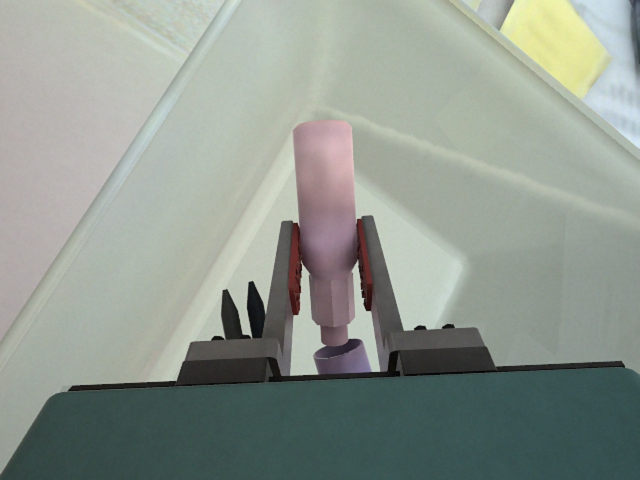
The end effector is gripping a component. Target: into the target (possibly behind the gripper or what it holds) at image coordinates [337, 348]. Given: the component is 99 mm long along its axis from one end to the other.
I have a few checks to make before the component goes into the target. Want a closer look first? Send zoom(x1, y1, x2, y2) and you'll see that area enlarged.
zoom(270, 240, 420, 390)
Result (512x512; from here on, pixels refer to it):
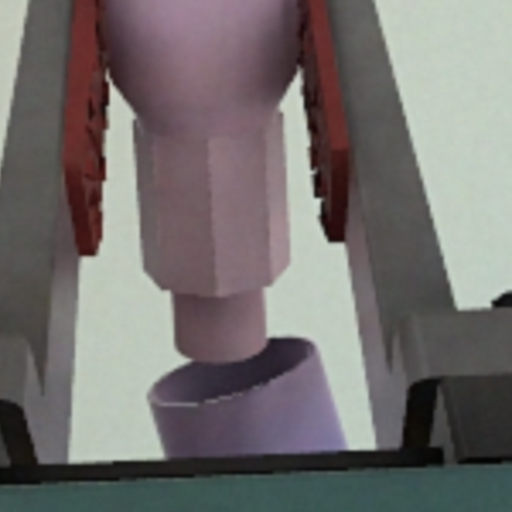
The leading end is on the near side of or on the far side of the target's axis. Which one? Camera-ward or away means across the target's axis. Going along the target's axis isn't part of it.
near side
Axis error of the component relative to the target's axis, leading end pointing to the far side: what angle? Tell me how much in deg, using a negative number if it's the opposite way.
13
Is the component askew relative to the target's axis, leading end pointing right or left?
left
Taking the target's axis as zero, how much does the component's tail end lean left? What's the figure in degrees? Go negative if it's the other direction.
-12
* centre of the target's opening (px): (231, 369)
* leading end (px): (220, 341)
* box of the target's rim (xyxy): [156, 339, 308, 403]
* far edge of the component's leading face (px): (216, 321)
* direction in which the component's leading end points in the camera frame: [0.06, 0.98, 0.17]
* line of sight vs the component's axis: 64°
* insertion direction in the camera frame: [0.29, 0.96, -0.04]
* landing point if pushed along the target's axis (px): (232, 380)
